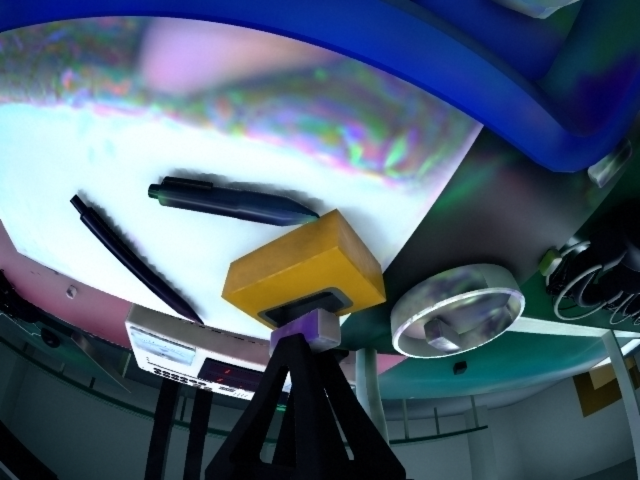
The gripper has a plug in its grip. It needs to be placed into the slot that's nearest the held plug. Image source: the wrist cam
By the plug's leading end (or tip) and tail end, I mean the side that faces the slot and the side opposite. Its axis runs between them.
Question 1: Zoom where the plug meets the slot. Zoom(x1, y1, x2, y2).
zoom(210, 230, 380, 400)
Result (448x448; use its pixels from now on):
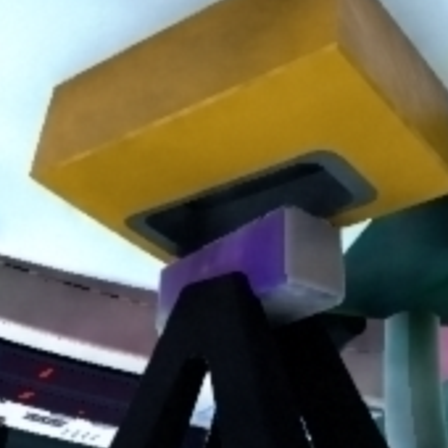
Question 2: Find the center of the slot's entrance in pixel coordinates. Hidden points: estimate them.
(245, 211)
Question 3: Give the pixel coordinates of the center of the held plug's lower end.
(245, 245)
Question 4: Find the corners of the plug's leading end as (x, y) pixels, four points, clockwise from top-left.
(157, 263), (288, 196), (343, 222), (211, 283)
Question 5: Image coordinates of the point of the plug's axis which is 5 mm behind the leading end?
(245, 269)
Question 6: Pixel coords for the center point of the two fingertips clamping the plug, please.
(247, 289)
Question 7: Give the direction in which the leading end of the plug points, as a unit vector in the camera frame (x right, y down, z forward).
[-0.03, -0.72, 0.69]
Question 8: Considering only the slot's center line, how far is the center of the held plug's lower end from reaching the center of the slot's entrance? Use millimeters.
2.3 mm
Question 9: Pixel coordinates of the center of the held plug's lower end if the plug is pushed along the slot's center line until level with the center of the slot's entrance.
(246, 234)
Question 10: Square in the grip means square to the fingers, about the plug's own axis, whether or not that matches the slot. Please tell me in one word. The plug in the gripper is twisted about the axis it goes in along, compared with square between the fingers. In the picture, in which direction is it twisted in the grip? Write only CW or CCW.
CCW
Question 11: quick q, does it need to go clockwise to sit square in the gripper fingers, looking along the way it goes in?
yes
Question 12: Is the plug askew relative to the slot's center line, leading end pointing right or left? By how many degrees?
Left, 2.8 deg
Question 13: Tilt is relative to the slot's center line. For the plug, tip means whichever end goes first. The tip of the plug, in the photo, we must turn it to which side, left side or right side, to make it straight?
right
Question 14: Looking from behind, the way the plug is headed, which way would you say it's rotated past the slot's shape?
Counterclockwise.
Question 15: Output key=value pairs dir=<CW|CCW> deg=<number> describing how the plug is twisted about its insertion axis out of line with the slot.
dir=CCW deg=11.3
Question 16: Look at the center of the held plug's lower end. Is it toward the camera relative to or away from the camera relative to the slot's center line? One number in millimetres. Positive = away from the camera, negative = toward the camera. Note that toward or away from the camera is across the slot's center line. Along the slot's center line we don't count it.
8.6
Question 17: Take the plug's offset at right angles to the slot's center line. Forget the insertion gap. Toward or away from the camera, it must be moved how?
Toward the camera
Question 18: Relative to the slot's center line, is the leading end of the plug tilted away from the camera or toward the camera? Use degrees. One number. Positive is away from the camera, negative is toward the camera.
-1.4
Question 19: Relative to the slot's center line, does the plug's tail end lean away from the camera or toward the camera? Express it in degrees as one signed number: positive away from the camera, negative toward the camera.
1.4
